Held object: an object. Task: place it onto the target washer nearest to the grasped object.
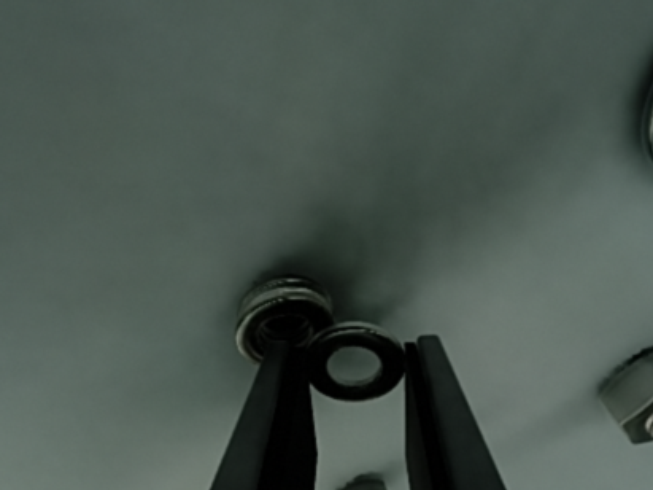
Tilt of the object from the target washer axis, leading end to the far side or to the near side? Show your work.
Leading end at (353, 360)
10 mm back along its center line: (354, 399)
If it were straight, that would be at (367, 401)
The difference has a component of 4.5 px to the near side
At about 3.32 px/mm, that's 4.5 / 3.32 = 1.4 mm
Its rear end leans asin(1.4 / 10) = 8° that way, so its leading end points to the far side
Final answer: far side
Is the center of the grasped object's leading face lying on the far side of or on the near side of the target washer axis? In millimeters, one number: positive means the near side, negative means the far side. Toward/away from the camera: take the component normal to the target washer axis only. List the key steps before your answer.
Leading end at (353, 360), target washer at (286, 336)
Gap along the axis ≈ 5.4 mm
Pushed straight on, it lands at (347, 341)
Its miss has a component of 20.7 px to the far side
Scale that way ≈ 3.48 px/mm
Offset = 20.7 / 3.48 = 5.9 mm
Final answer: -5.9
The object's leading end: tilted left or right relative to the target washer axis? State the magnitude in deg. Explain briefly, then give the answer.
Leading end at (353, 360)
10 mm back along its center line: (354, 399)
If it were straight, that would be at (367, 401)
The difference has a component of 12.0 px left
At about 5.59 px/mm, that's 12.0 / 5.59 = 2.1 mm
Its rear end leans asin(2.1 / 10) = 12° that way, so its leading end points right
Final answer: 12° right
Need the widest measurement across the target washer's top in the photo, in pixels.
101
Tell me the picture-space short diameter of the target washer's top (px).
71
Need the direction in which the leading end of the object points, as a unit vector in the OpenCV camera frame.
[0.06, -0.59, 0.81]
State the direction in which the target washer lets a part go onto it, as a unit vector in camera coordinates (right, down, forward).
[-0.18, -0.65, 0.74]
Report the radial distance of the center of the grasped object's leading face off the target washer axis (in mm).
13.0
